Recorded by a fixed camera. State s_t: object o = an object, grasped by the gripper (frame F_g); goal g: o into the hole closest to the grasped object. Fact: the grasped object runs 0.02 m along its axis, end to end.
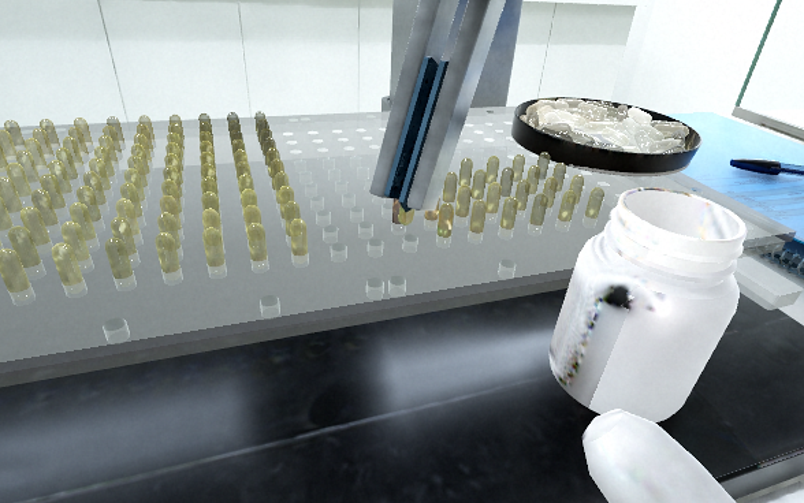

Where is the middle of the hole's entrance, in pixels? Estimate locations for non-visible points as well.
(410, 238)
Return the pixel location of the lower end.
(404, 224)
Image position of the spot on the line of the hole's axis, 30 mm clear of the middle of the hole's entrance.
(415, 171)
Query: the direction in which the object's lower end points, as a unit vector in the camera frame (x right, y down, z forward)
[-0.19, 0.88, 0.44]
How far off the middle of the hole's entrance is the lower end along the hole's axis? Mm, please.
6.4 mm
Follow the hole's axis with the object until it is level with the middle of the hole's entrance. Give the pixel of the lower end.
(403, 238)
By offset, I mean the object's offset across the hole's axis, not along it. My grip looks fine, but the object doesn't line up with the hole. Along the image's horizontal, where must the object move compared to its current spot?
To the right of it.
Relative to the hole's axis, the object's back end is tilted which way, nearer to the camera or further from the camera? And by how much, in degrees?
6° further
